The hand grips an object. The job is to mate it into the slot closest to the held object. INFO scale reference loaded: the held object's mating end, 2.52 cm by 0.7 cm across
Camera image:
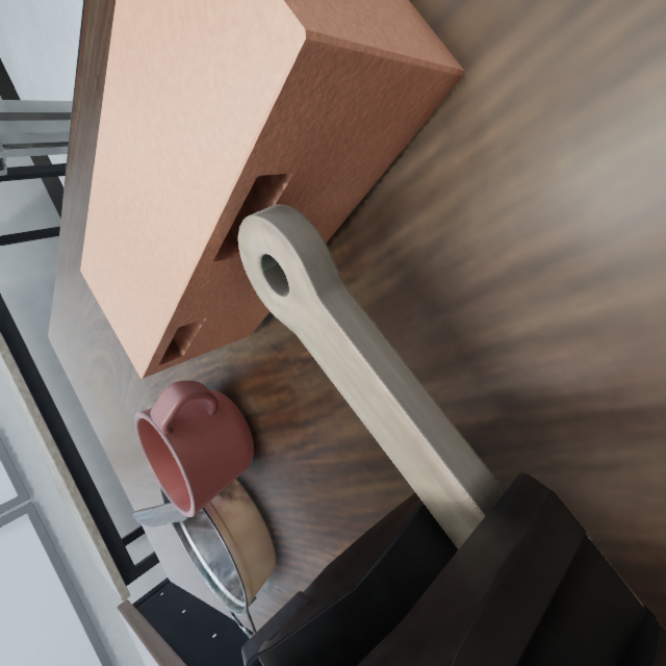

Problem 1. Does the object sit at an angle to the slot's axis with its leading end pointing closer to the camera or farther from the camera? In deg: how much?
1.0° closer

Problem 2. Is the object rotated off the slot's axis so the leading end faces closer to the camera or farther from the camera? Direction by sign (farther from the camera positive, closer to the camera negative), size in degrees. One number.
-1.0

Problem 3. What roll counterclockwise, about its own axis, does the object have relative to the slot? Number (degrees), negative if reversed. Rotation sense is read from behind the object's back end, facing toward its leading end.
15.1

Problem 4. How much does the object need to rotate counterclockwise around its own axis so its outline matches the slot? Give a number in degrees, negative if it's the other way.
-15.1

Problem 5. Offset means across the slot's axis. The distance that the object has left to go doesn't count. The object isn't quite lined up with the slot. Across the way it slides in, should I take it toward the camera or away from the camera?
away

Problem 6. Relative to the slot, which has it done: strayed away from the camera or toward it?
toward

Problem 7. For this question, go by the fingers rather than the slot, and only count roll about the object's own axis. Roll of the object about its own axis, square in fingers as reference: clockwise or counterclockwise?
Clockwise

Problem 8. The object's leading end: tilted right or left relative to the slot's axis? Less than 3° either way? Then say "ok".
Left

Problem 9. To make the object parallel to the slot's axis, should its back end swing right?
No
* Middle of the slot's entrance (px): [250, 221]
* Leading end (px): [251, 223]
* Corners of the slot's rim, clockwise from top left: [257, 175], [294, 173], [244, 254], [212, 262]
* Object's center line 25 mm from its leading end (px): [322, 316]
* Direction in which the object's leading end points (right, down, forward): [-0.60, -0.79, 0.12]
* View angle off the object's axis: 64.6°
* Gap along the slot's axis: 2 mm
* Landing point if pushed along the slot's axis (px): [246, 216]
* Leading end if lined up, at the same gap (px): [254, 227]
